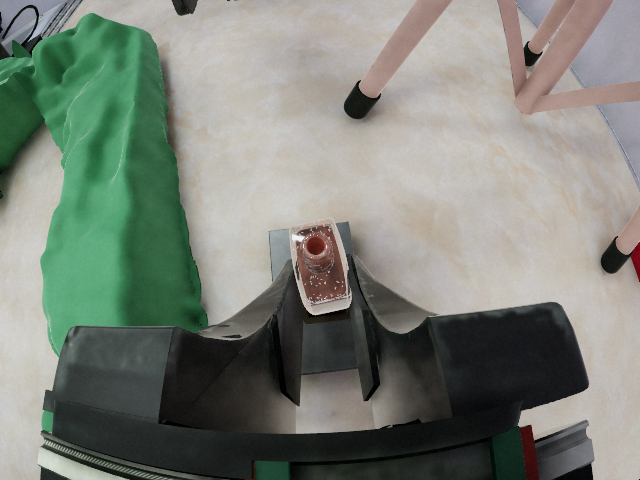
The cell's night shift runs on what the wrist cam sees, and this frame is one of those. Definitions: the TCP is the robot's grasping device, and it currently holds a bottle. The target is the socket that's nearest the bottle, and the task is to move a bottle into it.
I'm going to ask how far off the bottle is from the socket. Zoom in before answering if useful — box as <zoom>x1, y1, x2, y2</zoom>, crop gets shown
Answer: <zoom>270, 210, 410, 350</zoom>
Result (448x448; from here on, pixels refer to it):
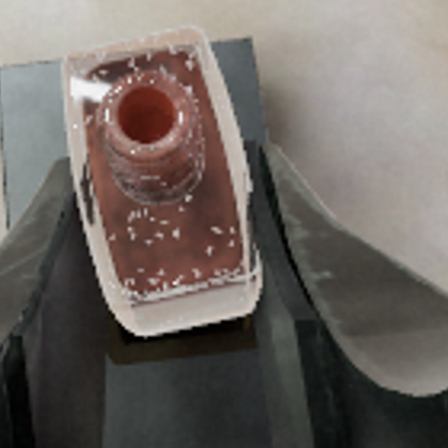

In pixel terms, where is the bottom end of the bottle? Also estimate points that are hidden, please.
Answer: (173, 223)

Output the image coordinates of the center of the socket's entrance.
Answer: (171, 223)

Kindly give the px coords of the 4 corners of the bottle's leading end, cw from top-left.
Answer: (90, 140), (214, 112), (262, 311), (129, 341)

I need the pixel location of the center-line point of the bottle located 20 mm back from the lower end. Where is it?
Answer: (163, 183)

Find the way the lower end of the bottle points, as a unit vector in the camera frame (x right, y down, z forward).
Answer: [0.08, 0.39, 0.92]

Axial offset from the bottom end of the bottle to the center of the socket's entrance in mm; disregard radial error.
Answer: Unclear from nearly end-on: roughly 0 to 15 mm. A look from the side would help.

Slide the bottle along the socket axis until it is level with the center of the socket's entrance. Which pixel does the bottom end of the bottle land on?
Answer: (174, 235)

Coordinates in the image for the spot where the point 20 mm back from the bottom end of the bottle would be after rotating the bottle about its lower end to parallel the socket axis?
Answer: (171, 190)

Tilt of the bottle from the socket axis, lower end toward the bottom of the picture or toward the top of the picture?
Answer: Down

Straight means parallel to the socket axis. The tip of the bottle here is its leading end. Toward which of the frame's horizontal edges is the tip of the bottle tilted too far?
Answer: Toward the bottom edge

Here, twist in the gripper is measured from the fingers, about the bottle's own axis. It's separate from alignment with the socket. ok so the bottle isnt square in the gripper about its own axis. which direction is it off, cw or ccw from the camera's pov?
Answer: ccw

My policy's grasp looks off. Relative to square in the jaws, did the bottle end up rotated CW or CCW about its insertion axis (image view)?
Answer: CCW

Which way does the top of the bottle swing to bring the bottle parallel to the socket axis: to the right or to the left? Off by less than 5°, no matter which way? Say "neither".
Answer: neither

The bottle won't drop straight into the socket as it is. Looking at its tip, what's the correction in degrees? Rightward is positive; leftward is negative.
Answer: -3°

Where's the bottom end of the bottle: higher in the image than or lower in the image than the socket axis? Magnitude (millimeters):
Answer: Lower, 1.9 mm

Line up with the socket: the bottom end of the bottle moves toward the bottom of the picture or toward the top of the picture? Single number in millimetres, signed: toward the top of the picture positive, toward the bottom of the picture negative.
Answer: 1.9

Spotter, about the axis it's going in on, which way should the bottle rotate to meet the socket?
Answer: Clockwise

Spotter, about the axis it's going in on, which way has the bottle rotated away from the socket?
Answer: Counterclockwise
